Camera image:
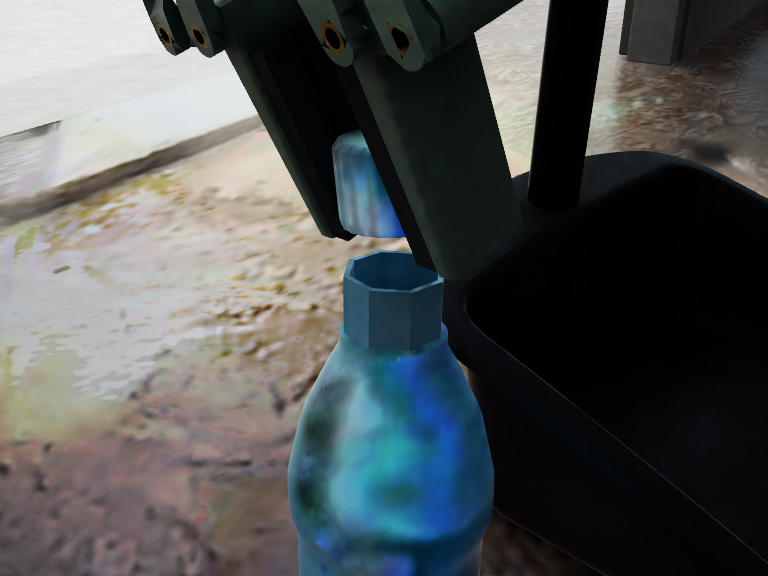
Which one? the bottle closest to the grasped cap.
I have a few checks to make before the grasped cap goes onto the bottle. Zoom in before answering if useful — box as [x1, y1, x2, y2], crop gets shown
[300, 150, 570, 420]
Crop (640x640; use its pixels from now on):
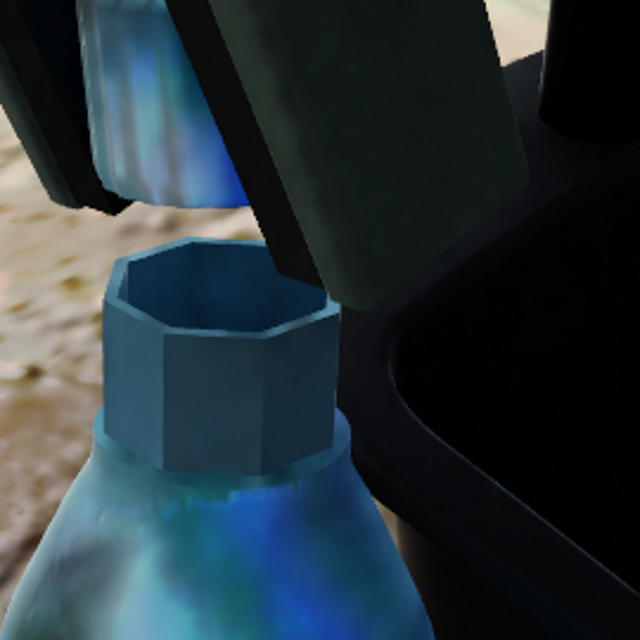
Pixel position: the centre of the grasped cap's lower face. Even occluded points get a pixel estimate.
[256, 158]
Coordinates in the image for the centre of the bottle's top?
[224, 285]
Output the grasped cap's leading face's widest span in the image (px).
324
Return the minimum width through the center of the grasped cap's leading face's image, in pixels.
92
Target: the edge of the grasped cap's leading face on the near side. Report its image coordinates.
[254, 208]
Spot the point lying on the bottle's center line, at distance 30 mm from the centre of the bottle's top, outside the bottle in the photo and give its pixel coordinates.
[230, 13]
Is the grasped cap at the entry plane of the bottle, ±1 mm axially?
no
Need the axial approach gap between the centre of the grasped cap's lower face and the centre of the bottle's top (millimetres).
18
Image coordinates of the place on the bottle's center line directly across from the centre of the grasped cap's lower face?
[228, 121]
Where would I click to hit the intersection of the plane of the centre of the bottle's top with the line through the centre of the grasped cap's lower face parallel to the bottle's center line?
[251, 327]
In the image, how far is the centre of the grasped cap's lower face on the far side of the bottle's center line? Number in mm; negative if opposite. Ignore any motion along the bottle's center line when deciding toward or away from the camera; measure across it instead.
-10
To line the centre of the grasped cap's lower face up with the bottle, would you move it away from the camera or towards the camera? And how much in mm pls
10 mm away
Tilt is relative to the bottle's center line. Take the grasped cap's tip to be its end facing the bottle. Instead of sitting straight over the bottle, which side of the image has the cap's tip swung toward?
Right
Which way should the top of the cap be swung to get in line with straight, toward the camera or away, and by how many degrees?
Toward the camera, 5°
